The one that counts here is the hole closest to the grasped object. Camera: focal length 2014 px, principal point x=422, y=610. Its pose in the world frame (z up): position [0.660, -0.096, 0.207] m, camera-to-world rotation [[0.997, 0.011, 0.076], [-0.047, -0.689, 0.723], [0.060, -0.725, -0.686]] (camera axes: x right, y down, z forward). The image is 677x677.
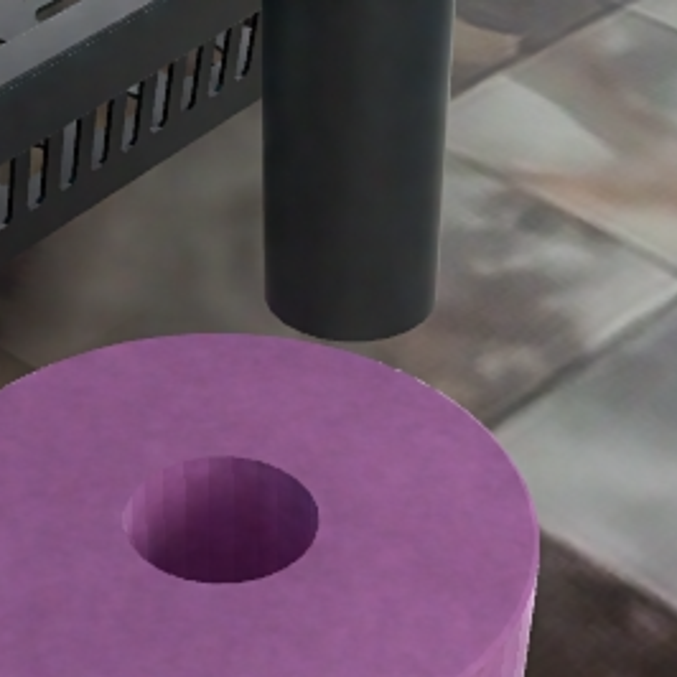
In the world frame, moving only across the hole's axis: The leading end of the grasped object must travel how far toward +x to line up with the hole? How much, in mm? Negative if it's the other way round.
-13
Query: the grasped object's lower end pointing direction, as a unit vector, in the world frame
[0.01, -0.01, -1.00]
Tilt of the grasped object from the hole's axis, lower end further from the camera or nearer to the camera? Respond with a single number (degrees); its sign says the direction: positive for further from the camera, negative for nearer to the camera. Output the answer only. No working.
-1
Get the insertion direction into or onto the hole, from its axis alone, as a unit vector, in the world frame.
[0.00, 0.00, -1.00]
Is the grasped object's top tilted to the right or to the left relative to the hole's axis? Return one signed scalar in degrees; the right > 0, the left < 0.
-1
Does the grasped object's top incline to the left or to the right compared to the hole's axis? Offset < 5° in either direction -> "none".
none
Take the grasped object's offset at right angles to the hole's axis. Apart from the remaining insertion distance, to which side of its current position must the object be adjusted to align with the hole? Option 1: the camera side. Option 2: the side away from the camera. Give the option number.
2
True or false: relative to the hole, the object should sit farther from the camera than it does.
True
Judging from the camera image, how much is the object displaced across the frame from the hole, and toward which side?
13 mm toward the right
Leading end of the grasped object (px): x=350, y=291
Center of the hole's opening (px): x=221, y=517
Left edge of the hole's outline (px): x=123, y=516
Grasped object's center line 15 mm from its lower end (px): x=353, y=160
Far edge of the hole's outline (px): x=224, y=456
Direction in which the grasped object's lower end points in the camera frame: [-0.05, 0.73, 0.68]
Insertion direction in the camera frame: [-0.06, 0.72, 0.69]
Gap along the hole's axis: 34 mm
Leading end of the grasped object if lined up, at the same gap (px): x=219, y=268
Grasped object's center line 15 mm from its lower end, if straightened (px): x=356, y=161
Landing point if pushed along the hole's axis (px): x=339, y=540
